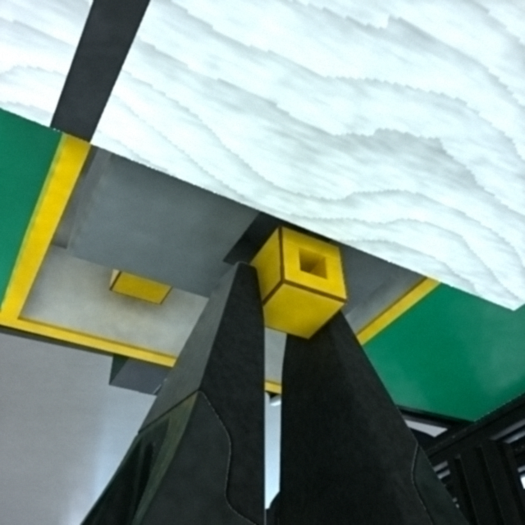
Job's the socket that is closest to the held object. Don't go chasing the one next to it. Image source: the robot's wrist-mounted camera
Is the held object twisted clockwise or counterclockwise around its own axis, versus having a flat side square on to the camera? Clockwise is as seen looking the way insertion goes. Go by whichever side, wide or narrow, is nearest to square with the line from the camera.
clockwise

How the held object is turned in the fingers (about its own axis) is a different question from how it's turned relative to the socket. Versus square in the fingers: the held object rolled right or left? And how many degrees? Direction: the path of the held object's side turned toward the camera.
2° left

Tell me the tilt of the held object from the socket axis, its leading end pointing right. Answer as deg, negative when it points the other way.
1

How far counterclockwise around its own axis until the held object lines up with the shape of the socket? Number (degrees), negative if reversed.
-2

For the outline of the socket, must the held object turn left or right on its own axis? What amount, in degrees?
2° right

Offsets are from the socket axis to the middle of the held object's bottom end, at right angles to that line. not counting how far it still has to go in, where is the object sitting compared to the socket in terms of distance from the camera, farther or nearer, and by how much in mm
nearer, 2 mm

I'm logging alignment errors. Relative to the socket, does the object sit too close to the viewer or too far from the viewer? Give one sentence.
It sits too close to the viewer.

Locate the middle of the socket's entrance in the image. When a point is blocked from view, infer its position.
(276, 250)

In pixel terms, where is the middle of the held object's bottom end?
(292, 256)

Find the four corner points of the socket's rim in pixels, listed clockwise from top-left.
(261, 210), (332, 238), (289, 284), (221, 261)

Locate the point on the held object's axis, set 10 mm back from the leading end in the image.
(295, 295)

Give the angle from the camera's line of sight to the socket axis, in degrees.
48

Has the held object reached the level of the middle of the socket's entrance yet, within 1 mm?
no

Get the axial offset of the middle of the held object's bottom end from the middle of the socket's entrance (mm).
4

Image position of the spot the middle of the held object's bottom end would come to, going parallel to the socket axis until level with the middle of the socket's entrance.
(291, 242)

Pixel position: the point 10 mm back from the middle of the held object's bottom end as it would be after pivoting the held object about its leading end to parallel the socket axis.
(296, 295)
